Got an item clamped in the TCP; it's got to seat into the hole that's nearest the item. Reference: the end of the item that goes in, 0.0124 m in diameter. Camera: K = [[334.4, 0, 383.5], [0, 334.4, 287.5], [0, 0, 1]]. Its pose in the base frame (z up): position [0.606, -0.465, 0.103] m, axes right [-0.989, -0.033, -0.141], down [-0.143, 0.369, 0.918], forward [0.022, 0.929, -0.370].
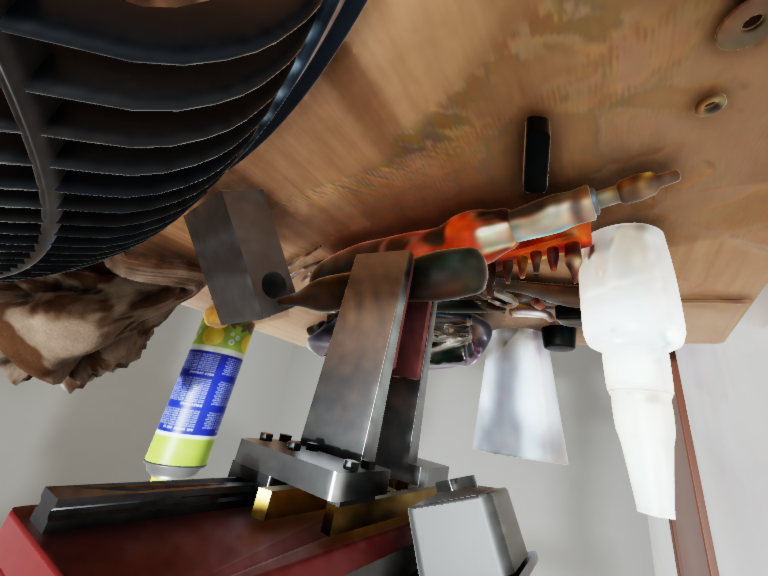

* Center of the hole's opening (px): [274, 285]
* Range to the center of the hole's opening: 18.0 cm
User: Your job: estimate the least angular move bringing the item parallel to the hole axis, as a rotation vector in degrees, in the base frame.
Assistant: [-3, 3, 9]
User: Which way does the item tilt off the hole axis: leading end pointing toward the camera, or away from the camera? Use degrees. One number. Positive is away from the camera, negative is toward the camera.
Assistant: -10
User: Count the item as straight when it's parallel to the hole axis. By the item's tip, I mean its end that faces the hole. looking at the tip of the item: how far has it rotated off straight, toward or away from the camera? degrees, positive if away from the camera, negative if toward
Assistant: -10°
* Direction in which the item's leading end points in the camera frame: [-0.86, 0.14, 0.48]
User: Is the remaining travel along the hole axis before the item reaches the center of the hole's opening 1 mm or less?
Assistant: Yes
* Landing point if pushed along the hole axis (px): [278, 302]
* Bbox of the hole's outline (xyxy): [261, 271, 286, 299]
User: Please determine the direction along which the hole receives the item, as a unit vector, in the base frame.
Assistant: [0.75, 0.66, 0.00]
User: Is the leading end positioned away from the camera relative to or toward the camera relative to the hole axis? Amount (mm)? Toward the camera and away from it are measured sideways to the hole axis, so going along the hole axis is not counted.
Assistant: Away, 0.1 mm
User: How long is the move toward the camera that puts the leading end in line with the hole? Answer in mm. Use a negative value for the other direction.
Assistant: 0.1
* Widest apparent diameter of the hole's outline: 28 px
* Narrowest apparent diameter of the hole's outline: 24 px
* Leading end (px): [279, 302]
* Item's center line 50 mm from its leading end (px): [360, 288]
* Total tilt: 10°
